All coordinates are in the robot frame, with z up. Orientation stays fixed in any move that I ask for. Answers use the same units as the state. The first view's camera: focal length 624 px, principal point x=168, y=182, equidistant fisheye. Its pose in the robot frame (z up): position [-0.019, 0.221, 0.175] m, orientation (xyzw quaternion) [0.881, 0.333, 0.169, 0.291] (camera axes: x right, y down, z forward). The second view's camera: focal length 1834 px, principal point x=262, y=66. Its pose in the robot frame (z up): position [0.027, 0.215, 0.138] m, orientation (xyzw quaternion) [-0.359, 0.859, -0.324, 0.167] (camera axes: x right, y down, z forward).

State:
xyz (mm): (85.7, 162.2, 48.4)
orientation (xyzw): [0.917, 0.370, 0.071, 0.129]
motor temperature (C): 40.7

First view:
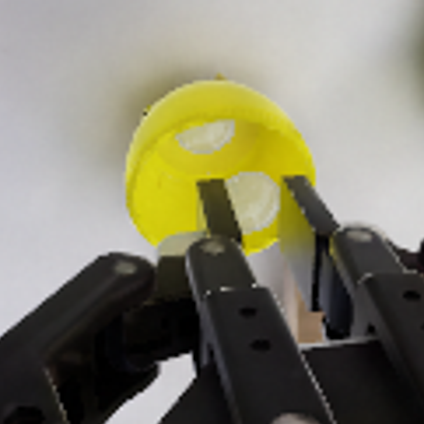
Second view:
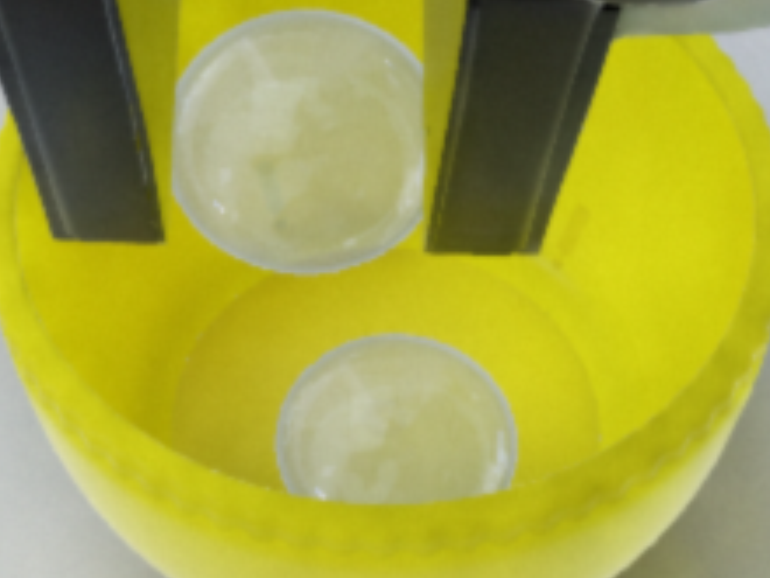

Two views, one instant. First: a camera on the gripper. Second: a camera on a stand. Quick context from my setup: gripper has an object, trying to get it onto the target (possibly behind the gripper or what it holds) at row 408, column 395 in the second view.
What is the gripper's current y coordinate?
162.2 mm

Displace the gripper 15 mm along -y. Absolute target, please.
(85.7, 147.2, 48.4)

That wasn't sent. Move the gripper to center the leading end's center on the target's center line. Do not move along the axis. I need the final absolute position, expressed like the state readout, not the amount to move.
(83.0, 156.6, 48.4)

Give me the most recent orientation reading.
[0.917, 0.370, 0.071, 0.129]
